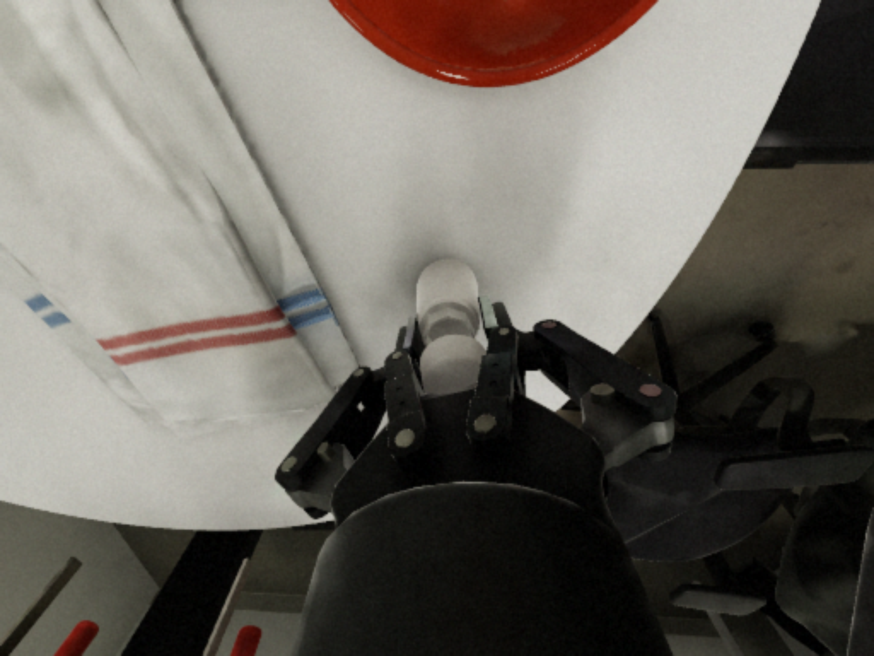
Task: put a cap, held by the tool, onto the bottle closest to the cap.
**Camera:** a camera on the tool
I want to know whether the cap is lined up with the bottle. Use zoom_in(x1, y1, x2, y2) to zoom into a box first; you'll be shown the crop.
zoom_in(340, 230, 520, 410)
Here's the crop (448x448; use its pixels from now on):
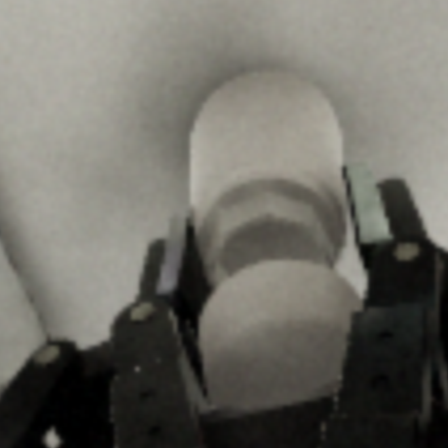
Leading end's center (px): (283, 333)
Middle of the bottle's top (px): (270, 272)
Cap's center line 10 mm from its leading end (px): (286, 369)
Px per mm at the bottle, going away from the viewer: 4.0
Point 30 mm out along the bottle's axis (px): (275, 360)
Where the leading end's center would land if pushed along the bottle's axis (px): (279, 273)
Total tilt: 4°
